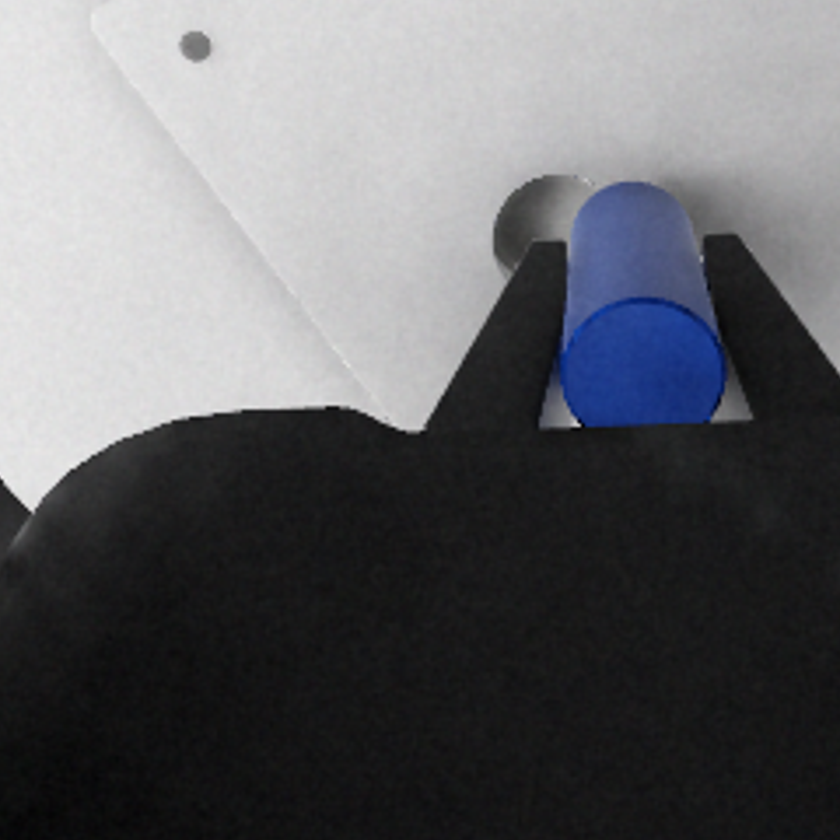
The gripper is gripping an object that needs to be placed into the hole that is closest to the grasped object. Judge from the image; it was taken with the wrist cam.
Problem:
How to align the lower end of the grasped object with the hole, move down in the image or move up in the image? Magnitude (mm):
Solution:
Down, 0.6 mm
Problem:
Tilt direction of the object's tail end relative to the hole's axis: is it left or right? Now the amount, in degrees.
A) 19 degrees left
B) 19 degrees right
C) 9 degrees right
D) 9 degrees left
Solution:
D
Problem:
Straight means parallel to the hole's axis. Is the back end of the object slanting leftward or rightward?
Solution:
It slants leftward.
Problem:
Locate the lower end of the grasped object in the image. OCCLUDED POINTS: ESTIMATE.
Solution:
[631, 240]
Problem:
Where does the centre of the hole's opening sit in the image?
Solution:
[558, 238]
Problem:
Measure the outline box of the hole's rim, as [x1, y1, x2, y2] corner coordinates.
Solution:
[493, 175, 621, 300]
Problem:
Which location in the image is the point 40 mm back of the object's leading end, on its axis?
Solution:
[640, 345]
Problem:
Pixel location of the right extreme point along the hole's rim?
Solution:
[622, 235]
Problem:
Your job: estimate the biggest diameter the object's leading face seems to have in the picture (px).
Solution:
123 px
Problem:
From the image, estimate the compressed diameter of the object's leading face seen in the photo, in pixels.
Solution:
117 px
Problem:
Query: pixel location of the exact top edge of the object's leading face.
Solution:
[631, 180]
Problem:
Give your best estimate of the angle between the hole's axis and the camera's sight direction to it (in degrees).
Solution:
16 degrees
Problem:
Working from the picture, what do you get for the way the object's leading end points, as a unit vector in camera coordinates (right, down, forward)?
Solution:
[-0.04, -0.31, 0.95]
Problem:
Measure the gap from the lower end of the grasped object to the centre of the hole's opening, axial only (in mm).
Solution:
4.7 mm
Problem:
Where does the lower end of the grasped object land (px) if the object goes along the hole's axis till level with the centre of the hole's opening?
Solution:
[625, 231]
